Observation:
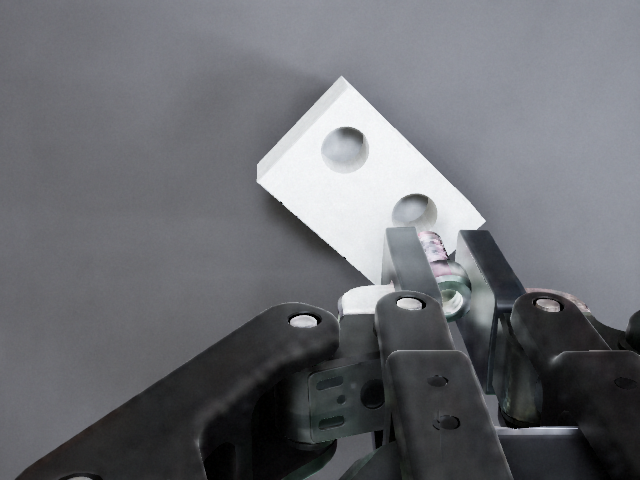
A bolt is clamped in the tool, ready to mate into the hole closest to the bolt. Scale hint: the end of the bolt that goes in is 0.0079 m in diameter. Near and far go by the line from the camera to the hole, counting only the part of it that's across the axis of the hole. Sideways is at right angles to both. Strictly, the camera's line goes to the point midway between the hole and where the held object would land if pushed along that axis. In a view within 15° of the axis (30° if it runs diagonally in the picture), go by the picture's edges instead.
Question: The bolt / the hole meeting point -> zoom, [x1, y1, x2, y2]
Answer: [350, 150, 520, 320]
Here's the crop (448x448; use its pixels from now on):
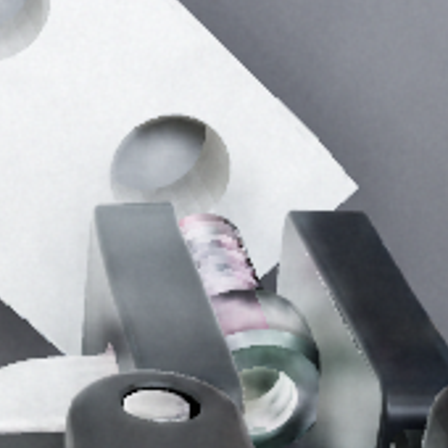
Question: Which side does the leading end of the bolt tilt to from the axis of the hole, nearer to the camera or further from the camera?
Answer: Nearer
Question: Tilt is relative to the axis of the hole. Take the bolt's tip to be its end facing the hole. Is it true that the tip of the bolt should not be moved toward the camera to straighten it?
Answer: Yes
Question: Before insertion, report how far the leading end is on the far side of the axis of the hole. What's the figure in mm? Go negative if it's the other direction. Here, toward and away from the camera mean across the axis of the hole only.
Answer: +6
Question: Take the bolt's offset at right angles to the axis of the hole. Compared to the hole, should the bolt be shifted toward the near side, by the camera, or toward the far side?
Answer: Toward the near side, 6 mm.
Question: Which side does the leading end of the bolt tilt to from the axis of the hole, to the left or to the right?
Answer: Right
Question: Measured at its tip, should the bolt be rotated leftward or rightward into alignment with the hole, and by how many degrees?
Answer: Leftward, 5.2°
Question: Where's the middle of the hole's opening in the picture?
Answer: (170, 172)
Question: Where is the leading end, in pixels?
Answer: (200, 250)
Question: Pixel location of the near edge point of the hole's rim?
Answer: (141, 122)
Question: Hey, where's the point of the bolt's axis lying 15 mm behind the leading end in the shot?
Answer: (233, 342)
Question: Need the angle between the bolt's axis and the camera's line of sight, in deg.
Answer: 33.7
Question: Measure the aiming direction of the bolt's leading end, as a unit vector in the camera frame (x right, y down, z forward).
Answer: [-0.06, -0.52, 0.85]
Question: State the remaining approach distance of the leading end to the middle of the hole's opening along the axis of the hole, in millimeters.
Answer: 5 mm
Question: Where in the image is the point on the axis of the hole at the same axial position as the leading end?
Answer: (182, 192)
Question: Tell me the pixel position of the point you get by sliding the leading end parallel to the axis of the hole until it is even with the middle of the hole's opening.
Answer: (187, 228)
